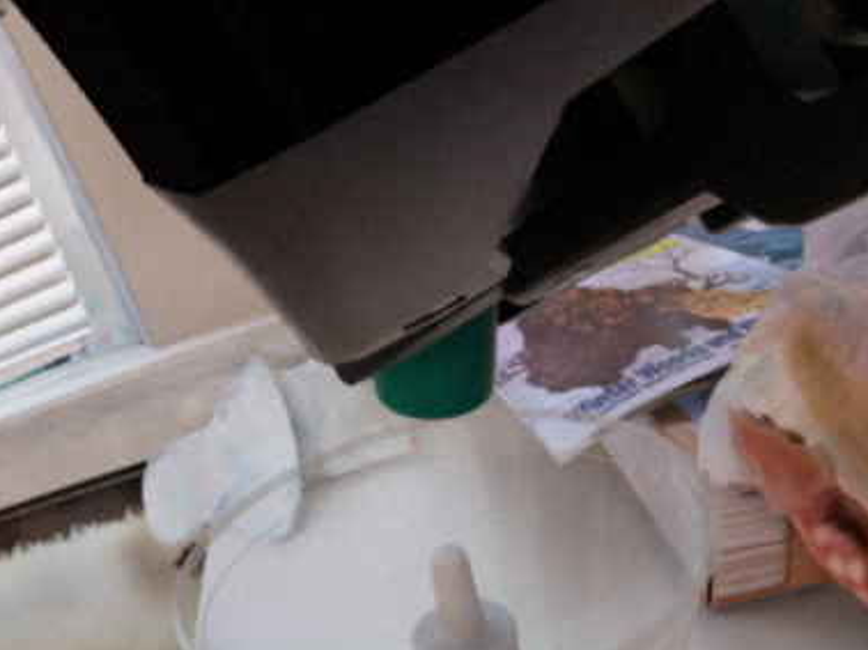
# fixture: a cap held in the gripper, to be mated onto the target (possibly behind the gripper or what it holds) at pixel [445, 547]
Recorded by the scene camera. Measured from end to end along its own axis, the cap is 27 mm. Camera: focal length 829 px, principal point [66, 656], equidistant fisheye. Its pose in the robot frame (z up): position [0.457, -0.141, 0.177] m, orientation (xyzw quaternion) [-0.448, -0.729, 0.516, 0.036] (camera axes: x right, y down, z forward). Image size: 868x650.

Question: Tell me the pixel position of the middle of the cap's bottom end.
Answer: [435, 386]
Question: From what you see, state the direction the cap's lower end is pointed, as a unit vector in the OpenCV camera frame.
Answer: [0.28, 0.67, 0.68]
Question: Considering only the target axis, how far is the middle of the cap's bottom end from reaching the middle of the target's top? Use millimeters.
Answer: 26.4 mm
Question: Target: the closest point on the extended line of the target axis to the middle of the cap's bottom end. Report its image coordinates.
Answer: [404, 385]
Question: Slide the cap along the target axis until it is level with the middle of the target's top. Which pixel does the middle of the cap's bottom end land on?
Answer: [474, 552]
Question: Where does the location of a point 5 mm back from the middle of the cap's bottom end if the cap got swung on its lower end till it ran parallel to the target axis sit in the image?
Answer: [426, 352]
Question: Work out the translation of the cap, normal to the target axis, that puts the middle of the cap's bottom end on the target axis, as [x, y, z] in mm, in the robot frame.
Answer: [-1.6, -5.2, 0.0]
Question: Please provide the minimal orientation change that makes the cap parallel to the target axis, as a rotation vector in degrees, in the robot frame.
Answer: [14, -6, 0]
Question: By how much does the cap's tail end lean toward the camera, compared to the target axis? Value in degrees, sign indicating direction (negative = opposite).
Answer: 11
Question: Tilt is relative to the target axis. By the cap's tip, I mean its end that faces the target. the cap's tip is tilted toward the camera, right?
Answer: no
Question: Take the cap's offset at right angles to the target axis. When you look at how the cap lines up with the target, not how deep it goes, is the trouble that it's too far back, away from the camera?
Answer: No
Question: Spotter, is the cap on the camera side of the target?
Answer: Yes
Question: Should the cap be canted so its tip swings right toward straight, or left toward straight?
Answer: Right
